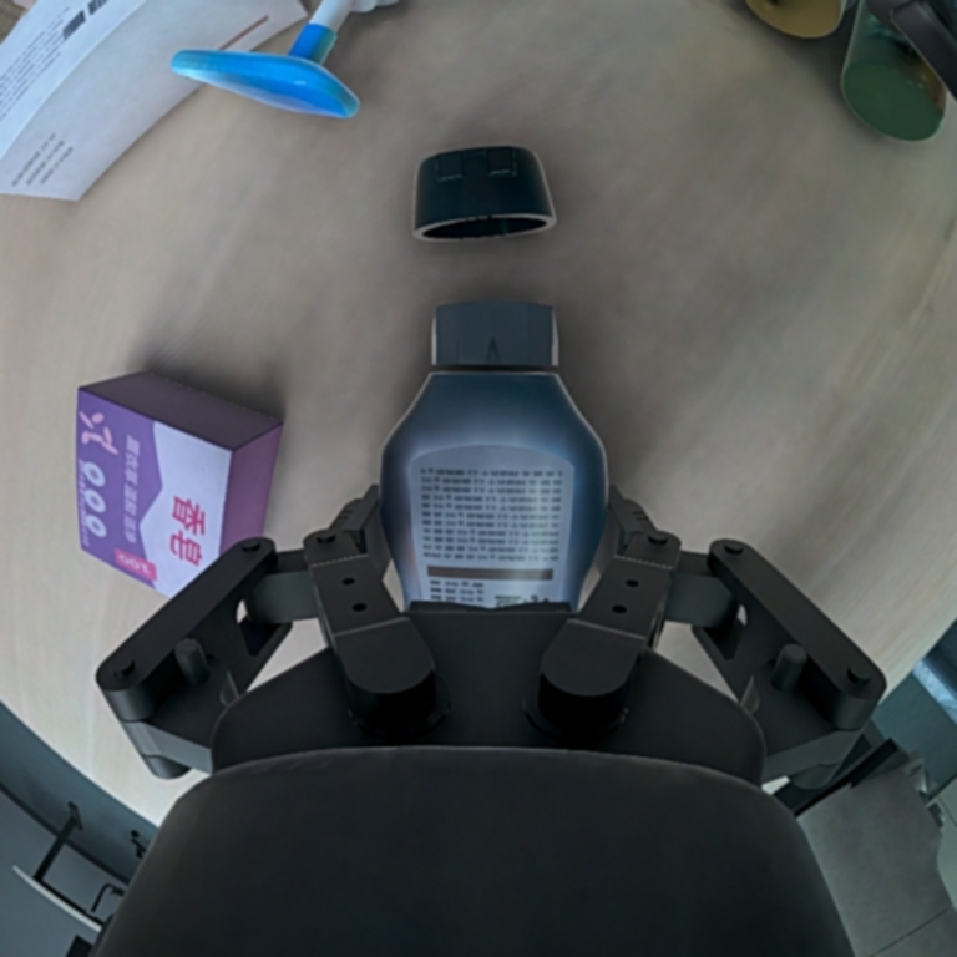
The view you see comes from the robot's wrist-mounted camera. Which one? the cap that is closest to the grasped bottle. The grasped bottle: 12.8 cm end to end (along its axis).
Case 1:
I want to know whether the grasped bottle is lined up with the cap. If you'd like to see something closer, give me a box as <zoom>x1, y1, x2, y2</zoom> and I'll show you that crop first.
<zoom>220, 160, 800, 740</zoom>
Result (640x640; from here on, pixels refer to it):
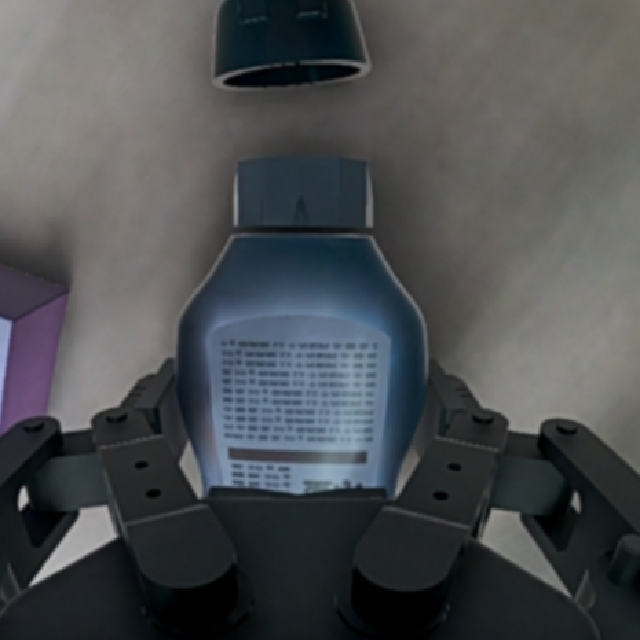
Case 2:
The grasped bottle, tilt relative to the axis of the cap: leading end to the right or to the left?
right
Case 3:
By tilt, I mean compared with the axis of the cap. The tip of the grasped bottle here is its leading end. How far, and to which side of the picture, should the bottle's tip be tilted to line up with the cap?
6° to the left
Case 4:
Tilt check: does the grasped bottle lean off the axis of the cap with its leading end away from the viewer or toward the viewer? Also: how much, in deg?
8 degrees away
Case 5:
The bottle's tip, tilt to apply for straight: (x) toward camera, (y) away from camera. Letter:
x
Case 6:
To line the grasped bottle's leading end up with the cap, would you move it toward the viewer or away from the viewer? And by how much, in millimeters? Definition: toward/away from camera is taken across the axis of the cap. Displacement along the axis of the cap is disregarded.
Can't tell exactly from this view: somewhere between 6 mm toward and 4 mm away. A closer look or another angle would help.
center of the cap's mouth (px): x=291, y=76
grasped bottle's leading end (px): x=302, y=164
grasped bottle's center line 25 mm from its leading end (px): x=302, y=261
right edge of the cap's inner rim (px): x=360, y=71
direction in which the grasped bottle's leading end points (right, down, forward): [0.00, -0.97, -0.23]
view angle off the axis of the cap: 81 degrees
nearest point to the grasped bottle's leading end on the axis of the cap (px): x=300, y=164
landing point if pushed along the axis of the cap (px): x=294, y=75
